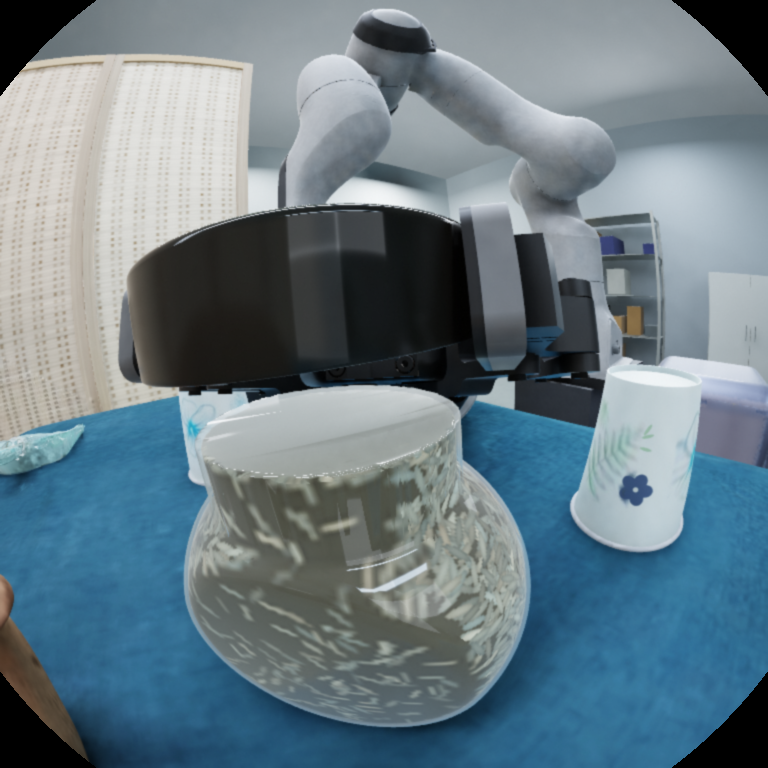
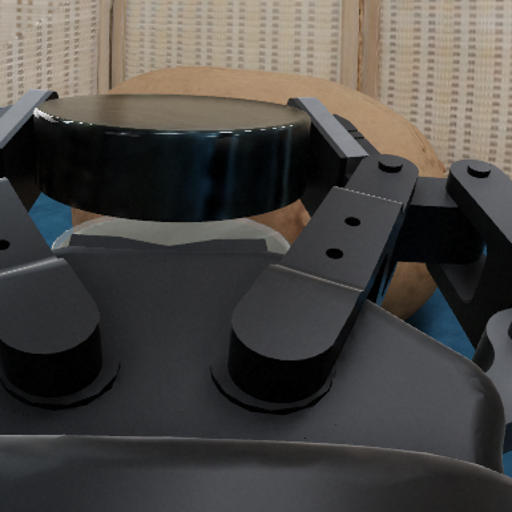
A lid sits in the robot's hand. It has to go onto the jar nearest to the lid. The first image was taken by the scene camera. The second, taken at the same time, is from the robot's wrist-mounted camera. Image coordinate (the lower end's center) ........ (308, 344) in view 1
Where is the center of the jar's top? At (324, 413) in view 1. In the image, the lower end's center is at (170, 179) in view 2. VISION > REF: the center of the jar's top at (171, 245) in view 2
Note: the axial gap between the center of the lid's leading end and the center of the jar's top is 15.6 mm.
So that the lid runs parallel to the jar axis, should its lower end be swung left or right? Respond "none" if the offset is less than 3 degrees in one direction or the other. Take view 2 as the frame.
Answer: none
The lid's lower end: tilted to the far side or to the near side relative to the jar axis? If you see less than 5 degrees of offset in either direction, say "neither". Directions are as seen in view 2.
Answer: neither
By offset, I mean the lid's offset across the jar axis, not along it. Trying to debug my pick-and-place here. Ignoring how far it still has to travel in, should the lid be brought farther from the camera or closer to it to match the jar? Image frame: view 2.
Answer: Closer
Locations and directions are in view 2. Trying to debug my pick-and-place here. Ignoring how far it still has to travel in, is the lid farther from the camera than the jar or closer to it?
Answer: Farther
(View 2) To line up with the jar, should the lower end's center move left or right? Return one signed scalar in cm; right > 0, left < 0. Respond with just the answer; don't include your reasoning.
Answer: 0.02
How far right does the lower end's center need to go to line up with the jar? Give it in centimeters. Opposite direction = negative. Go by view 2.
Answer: 0.02
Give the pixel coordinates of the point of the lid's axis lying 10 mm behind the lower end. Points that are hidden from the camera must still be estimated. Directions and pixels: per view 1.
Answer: (302, 293)
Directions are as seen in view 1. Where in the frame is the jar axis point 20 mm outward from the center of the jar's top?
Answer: (314, 320)
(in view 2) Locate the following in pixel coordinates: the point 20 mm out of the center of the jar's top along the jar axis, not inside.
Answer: (171, 166)
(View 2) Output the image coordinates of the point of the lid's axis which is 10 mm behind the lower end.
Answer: (171, 138)
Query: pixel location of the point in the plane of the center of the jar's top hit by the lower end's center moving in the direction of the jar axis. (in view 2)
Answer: (170, 239)
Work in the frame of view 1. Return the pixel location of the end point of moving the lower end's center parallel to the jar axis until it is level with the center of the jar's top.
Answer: (318, 420)
